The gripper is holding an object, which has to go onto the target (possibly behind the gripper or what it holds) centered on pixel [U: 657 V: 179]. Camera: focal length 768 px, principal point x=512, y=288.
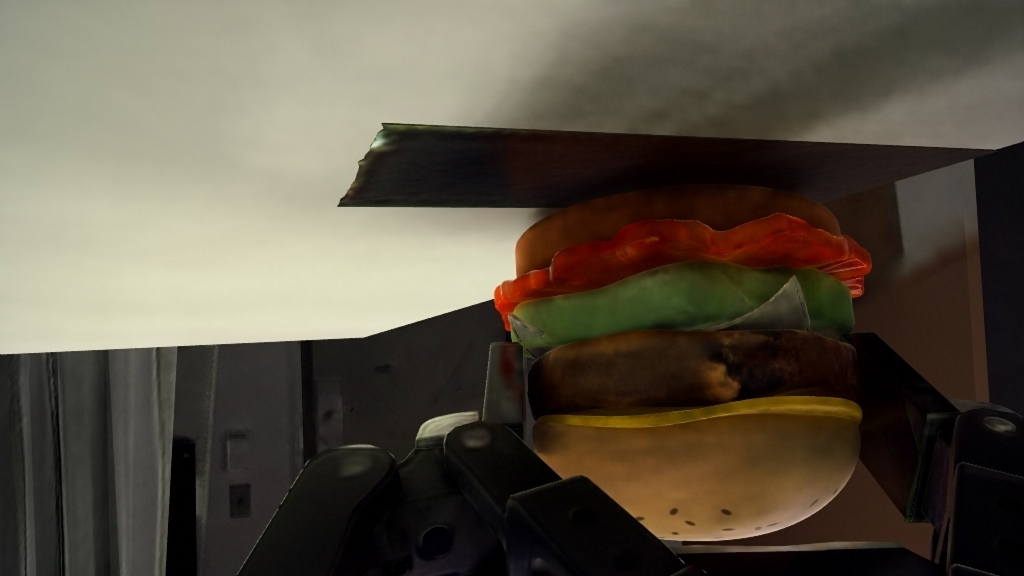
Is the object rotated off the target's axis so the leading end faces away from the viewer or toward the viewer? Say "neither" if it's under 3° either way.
Away
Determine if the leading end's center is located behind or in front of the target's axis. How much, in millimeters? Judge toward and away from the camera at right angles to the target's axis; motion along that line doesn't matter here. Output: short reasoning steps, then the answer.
Leading end at x=666, y=237, target at x=657, y=179
Gap along the axis ≈ 6.9 mm
Pushed straight on, it lands at x=663, y=207
Its miss has a component of 27.5 px away from the viewer
Scale that way ≈ 0.99 px/mm
Offset = 27.5 / 0.99 = 27.8 mm
=> Behind, 27.8 mm
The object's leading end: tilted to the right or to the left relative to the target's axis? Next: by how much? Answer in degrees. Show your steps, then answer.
Leading end at x=666, y=237
50 mm back along its center line: x=687, y=466
If it were straight, that would be at x=686, y=464
The difference has a component of 0.8 px to the right
At about 4.8 px/mm, that's 0.8 / 4.8 = 0.2 mm
Its tail end leans asin(0.2 / 50) = 0° that way
=> 0°
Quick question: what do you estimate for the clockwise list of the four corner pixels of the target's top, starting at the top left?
x=381, y=123, x=1000, y=150, x=806, y=210, x=336, y=207
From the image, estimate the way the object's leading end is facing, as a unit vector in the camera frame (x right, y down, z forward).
[-0.04, -0.97, 0.24]
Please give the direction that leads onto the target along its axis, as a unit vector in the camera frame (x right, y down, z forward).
[-0.07, -0.99, 0.10]
